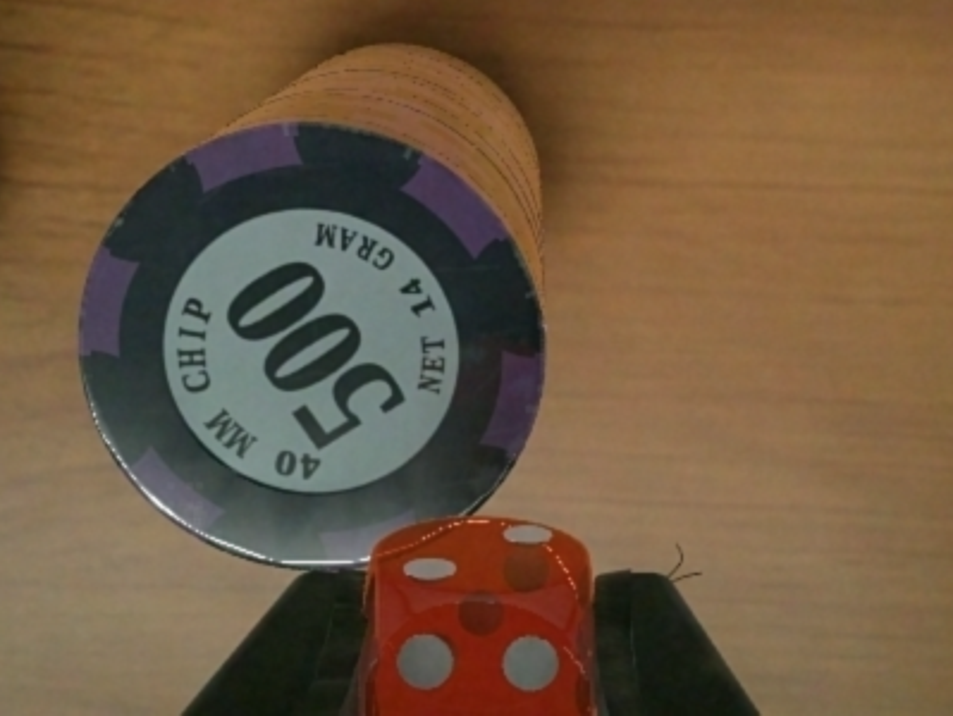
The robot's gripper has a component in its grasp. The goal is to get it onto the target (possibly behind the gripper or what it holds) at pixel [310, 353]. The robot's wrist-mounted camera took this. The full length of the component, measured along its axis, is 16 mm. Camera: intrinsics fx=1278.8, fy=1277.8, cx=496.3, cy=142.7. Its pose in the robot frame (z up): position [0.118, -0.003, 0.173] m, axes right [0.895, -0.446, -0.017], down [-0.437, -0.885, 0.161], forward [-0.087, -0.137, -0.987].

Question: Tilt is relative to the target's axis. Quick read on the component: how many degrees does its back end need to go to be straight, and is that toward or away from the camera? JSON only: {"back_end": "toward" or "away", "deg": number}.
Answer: {"back_end": "away", "deg": 6}
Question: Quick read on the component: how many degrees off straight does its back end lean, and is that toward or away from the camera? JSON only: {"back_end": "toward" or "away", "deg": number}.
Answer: {"back_end": "toward", "deg": 6}
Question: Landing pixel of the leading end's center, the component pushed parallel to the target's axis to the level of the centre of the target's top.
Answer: (485, 542)
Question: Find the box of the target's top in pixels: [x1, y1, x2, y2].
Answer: [76, 120, 546, 573]
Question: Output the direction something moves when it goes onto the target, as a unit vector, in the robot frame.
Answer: [0.00, 0.00, -1.00]
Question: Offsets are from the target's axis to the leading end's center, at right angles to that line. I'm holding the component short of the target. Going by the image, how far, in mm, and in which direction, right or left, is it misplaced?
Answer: 18.2 mm, right
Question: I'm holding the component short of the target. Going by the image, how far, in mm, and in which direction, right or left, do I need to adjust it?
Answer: 18.2 mm, left
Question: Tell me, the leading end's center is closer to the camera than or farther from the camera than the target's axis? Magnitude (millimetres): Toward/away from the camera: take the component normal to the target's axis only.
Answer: farther, 13.2 mm
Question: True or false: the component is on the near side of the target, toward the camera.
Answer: False
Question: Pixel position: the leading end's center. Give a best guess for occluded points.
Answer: (481, 613)
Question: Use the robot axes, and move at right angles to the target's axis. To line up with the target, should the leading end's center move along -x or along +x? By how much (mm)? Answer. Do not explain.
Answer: -x, 5.7 mm
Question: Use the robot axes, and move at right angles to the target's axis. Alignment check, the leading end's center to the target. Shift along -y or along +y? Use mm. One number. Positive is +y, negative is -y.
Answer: 21.8
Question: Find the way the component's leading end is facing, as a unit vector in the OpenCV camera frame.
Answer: [0.00, -0.05, 1.00]
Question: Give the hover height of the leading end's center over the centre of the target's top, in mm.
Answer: 11.7 mm
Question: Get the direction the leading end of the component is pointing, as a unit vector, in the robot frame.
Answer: [-0.06, -0.10, -0.99]
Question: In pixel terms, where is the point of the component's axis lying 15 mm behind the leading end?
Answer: (477, 707)
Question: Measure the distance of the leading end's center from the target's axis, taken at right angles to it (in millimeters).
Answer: 22.5 mm
